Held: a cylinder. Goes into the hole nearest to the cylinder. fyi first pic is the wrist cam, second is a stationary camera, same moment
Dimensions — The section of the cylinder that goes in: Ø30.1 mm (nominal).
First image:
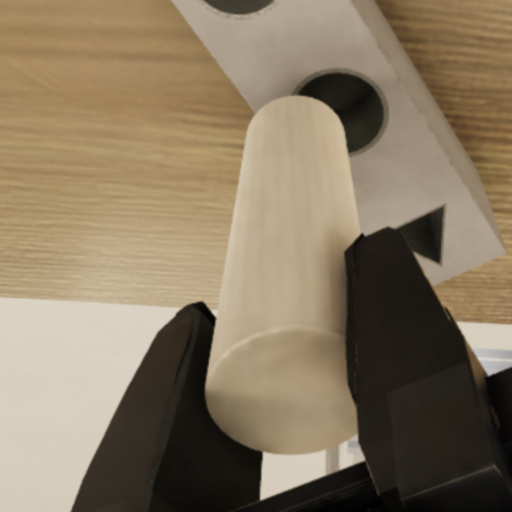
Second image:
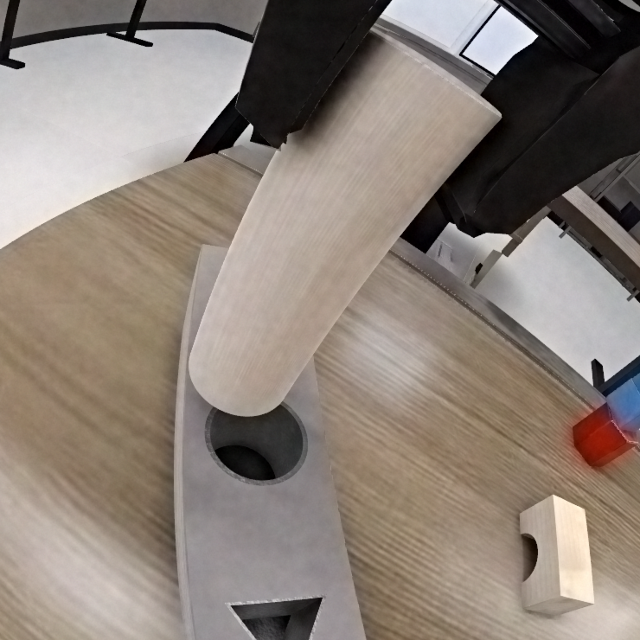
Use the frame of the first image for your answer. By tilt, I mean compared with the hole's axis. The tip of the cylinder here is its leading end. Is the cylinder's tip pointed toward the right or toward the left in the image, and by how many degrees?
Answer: Toward the left, 4°

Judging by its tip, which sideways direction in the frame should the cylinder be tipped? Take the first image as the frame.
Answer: Right

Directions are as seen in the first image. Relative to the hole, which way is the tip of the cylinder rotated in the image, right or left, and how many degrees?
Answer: Left, 4 degrees

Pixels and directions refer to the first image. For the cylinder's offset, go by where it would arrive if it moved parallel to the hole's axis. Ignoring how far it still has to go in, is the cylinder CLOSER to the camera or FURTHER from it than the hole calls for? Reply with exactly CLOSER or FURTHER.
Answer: CLOSER

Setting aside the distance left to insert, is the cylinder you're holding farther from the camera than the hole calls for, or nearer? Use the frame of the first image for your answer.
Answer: Nearer

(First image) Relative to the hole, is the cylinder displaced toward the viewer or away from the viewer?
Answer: Toward the viewer

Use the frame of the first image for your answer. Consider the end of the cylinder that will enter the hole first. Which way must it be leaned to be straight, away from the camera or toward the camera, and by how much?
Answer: Toward the camera, 2°

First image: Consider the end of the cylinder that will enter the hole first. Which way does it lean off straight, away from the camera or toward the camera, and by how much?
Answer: Away from the camera, 2°

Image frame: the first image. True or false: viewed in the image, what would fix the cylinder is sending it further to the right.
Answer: True

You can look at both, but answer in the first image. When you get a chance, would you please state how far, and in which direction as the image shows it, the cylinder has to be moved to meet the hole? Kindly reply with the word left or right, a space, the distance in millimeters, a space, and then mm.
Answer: right 12.8 mm
